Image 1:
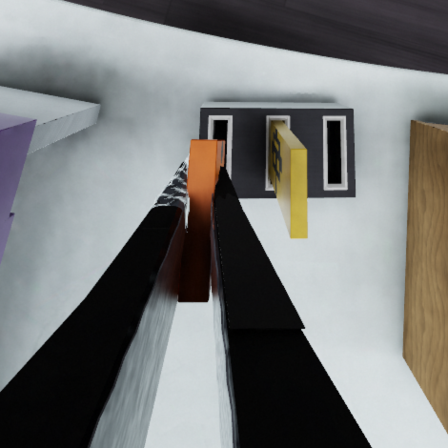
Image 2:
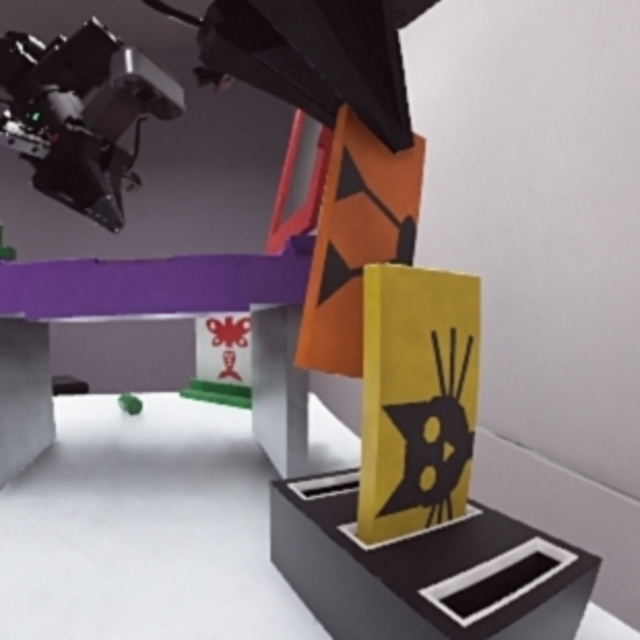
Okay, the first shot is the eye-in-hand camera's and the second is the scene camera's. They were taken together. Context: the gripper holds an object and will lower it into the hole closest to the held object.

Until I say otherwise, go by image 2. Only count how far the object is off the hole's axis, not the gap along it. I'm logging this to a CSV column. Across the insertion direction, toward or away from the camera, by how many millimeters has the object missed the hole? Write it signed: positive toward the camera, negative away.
1.3

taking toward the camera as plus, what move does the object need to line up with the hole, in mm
-1.3 mm

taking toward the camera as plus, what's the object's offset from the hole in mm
+1.3 mm

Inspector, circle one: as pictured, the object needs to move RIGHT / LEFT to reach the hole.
Right

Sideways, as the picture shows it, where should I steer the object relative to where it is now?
Further right

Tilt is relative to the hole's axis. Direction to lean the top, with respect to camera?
Toward the camera.

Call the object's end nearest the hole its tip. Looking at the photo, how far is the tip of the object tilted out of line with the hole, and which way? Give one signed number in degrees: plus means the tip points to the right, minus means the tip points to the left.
-9°

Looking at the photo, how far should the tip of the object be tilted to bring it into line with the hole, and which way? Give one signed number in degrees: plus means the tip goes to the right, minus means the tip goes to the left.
9°
